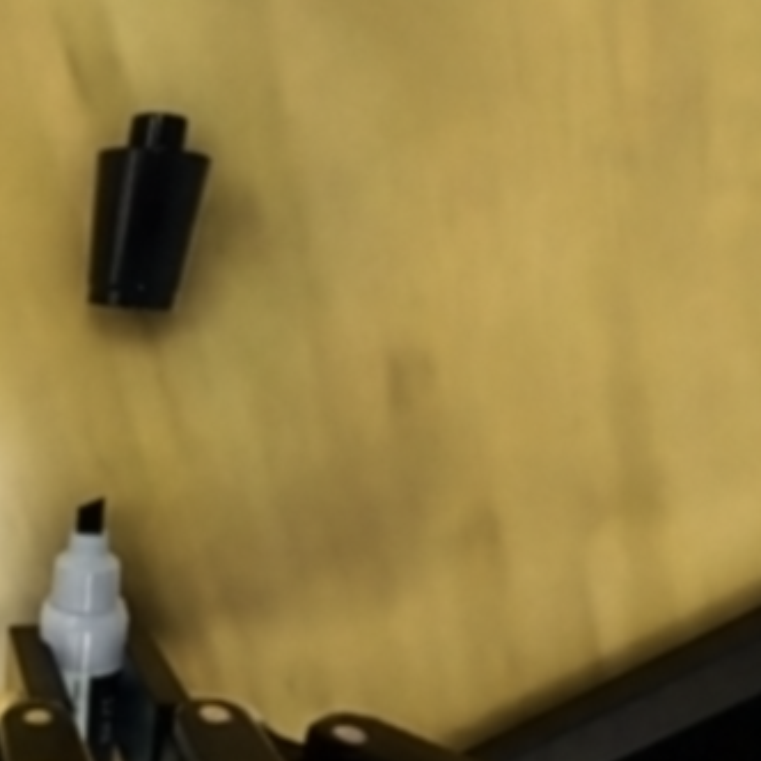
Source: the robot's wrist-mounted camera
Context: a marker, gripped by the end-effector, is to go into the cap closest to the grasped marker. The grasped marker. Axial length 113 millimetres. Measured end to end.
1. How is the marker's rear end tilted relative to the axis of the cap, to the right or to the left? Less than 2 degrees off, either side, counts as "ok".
right
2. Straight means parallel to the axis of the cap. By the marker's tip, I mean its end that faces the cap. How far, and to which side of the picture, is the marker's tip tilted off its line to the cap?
5.0° to the left
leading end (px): x=96, y=496
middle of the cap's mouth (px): x=129, y=307
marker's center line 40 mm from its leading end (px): x=83, y=689
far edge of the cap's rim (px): x=129, y=306
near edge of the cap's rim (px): x=129, y=309
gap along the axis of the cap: 33 mm
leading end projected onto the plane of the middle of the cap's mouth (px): x=126, y=307
